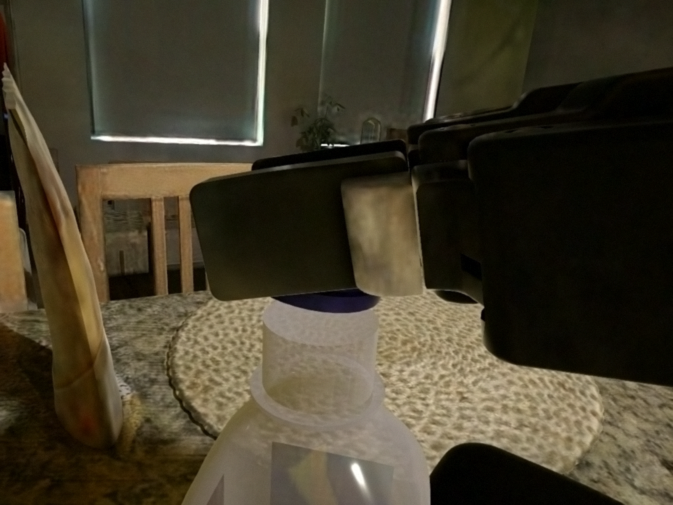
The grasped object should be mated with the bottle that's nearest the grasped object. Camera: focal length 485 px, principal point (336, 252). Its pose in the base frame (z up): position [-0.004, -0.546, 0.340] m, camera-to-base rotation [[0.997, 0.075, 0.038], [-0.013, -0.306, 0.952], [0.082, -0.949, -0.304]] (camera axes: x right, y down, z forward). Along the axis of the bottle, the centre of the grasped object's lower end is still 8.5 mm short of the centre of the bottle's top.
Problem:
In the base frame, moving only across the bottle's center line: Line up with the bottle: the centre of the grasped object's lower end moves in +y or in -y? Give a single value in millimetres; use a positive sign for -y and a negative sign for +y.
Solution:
0
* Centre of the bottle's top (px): (321, 316)

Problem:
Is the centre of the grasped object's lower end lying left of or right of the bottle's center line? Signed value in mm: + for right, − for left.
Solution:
-2

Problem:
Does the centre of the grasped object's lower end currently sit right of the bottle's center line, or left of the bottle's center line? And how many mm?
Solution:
Left, 2 mm

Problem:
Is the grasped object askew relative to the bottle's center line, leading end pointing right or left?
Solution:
Left

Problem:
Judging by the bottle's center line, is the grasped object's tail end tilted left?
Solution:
No
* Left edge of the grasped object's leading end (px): (243, 265)
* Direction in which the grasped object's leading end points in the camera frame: [-0.22, 0.92, 0.32]
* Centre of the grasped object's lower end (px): (312, 279)

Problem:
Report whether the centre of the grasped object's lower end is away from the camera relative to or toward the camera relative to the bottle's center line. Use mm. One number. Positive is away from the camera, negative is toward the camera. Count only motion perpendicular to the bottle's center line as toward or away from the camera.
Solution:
0

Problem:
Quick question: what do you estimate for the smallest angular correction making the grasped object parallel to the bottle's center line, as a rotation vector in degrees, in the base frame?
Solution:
[-1, -8, 0]

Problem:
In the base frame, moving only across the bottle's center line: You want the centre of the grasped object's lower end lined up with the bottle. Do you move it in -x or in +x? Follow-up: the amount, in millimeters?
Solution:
+x, 2 mm
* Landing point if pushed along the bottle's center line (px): (310, 315)

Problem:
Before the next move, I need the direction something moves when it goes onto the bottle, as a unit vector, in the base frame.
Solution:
[0.00, 0.00, -1.00]
